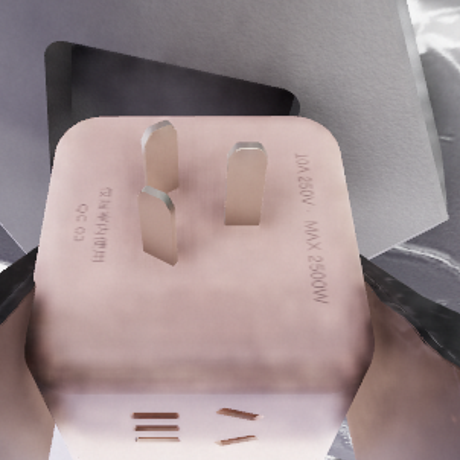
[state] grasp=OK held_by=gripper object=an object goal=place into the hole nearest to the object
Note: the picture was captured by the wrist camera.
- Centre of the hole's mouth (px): [161, 157]
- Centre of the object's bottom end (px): [197, 190]
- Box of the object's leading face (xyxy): [79, 111, 315, 251]
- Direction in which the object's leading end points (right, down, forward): [0.00, -0.76, 0.64]
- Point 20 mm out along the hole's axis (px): [142, 218]
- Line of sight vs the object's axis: 53 degrees
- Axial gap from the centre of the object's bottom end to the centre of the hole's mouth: 8.6 mm
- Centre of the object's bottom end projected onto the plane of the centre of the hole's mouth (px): [203, 165]

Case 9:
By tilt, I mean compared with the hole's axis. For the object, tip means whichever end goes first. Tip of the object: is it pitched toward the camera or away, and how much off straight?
Toward, 3°

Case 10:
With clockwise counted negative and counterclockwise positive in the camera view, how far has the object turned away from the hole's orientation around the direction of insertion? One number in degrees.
+7°

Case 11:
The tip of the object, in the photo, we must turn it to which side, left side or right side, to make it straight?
right

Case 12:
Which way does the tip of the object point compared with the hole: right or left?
Left
